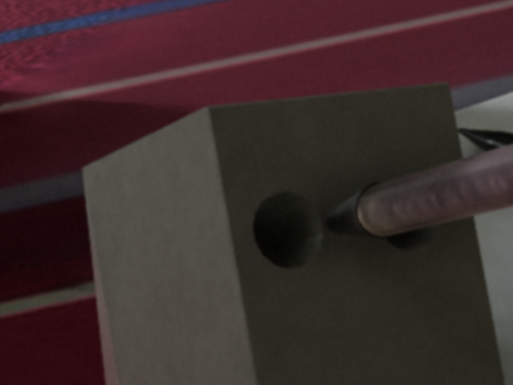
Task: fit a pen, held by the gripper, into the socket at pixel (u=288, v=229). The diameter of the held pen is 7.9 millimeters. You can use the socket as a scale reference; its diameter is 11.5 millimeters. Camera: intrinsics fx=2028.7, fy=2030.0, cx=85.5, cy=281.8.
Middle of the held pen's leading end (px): (336, 222)
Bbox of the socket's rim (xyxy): [253, 191, 322, 268]
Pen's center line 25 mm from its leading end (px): (405, 204)
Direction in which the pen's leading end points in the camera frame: [-0.26, 0.07, 0.96]
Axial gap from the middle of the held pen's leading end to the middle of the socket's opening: 1.0 mm
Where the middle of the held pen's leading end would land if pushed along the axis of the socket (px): (333, 223)
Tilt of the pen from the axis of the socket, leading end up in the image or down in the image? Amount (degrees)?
1° up
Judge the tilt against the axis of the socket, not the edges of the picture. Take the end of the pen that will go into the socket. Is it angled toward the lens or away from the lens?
Away from the lens
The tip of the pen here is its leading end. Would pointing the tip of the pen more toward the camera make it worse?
No
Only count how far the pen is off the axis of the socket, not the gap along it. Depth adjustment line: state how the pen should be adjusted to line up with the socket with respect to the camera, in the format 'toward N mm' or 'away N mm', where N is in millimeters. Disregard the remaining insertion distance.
toward 7.6 mm
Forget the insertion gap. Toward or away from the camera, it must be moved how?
Toward the camera
